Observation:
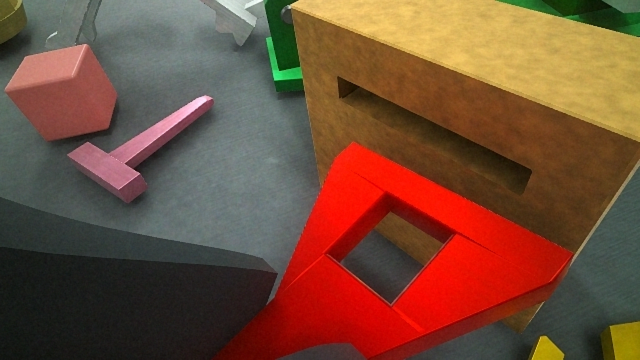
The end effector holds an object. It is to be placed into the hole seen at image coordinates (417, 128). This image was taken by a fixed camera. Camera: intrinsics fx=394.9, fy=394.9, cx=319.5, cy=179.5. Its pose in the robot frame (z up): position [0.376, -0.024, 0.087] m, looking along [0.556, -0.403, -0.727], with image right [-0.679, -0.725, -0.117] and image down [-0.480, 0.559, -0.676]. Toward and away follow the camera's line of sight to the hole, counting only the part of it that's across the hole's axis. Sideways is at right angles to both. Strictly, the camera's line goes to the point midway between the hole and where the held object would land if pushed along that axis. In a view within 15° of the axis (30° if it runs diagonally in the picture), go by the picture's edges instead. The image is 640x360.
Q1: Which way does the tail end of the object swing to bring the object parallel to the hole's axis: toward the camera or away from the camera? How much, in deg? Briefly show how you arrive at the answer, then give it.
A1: If it were straight, the object would be seen about 55° from end-on
It's seen about 61° from end-on
Its tail end leans 61 - 55 = 6° away from the camera, so its leading end points toward the camera
Answer: 6 degrees toward

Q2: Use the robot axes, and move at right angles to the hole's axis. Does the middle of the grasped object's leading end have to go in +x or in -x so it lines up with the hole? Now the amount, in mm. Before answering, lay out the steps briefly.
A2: Move down in the image ≈ -17.1 mm, along [-0.88, 0.00, -0.47]
Move away from the camera ≈ 2.7 mm, along [0.47, 0.00, -0.88]
x: -17.1 × -0.88 + 2.7 × 0.47 = 16.3 mm
Answer: 16.3 mm +x

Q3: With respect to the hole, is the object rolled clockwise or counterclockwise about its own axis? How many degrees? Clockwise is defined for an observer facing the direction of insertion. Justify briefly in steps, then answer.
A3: Across its leading end, its midline runs from (356, 150) to (571, 262)
Matched to the hole, that would run from (354, 143) to (567, 269)
So it's rolled about 6° counterclockwise
Answer: 6 degrees counterclockwise

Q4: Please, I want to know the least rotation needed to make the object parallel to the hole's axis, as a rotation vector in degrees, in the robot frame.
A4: [7, 0, 0]

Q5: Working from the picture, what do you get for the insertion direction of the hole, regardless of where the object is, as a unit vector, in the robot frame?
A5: [0.00, -1.00, 0.00]

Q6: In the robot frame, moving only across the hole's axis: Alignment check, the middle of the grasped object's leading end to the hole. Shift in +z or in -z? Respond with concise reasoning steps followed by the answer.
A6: Move down in the image ≈ -17.1 mm, along [-0.88, 0.00, -0.47]
Move away from the camera ≈ 2.7 mm, along [0.47, 0.00, -0.88]
z: -17.1 × -0.47 + 2.7 × -0.88 = 5.7 mm
Answer: +z

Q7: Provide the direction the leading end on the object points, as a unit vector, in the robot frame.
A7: [0.00, -0.99, 0.12]

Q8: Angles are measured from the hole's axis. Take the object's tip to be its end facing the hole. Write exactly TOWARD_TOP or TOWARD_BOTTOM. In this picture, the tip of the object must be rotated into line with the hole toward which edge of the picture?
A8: TOWARD_BOTTOM

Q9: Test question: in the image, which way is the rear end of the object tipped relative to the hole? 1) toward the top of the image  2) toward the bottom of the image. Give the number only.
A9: 2

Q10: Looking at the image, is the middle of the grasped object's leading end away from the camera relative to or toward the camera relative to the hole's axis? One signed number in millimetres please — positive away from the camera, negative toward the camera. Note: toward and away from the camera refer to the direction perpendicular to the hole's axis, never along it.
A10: -2.7
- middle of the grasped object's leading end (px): (443, 195)
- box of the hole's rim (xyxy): [337, 75, 532, 196]
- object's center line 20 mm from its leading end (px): (390, 252)
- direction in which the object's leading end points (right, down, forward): [0.71, -0.64, 0.31]
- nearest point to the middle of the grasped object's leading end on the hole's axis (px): (391, 149)
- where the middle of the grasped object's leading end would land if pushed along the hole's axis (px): (468, 171)
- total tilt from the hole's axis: 7 degrees
